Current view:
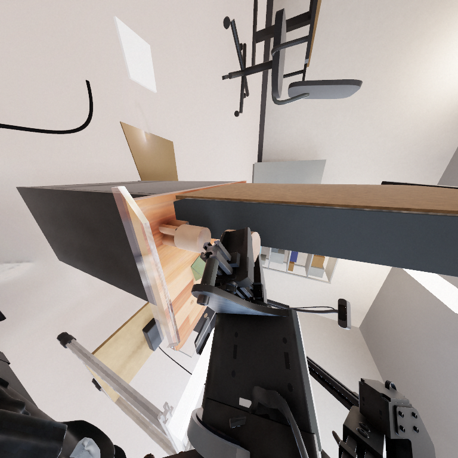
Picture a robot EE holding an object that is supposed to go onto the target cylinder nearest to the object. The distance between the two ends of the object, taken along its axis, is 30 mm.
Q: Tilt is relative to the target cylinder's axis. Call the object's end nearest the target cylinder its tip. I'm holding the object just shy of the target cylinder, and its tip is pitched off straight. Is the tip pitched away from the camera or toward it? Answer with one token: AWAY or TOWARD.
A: AWAY

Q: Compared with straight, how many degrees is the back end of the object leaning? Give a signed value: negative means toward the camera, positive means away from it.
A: -15°

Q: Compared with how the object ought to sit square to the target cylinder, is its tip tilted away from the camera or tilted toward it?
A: Away from the camera

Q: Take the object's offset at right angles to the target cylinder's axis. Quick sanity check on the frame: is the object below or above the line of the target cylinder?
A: Above

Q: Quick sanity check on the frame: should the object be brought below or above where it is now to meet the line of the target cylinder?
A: Below

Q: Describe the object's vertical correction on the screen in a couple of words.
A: Move it down
